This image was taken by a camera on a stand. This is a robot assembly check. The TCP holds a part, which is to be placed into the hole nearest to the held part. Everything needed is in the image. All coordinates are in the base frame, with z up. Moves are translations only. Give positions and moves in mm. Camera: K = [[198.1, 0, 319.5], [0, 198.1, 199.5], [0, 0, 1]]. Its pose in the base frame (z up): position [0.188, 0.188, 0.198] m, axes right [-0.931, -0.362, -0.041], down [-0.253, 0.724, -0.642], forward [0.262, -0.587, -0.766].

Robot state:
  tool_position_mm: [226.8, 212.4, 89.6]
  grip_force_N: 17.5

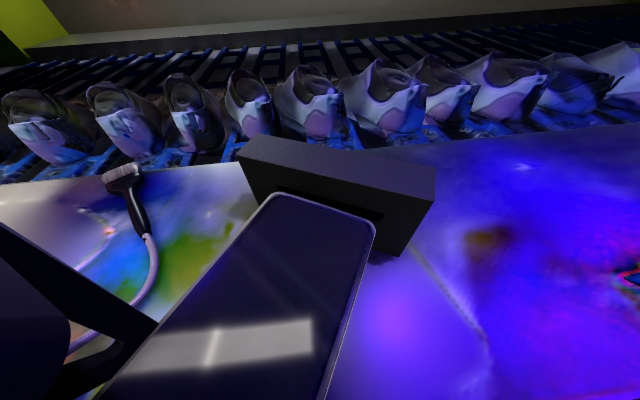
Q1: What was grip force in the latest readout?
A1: 17.5 N

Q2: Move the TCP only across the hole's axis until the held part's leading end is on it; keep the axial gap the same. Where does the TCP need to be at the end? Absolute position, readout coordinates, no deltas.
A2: [225.5, 212.4, 90.8]
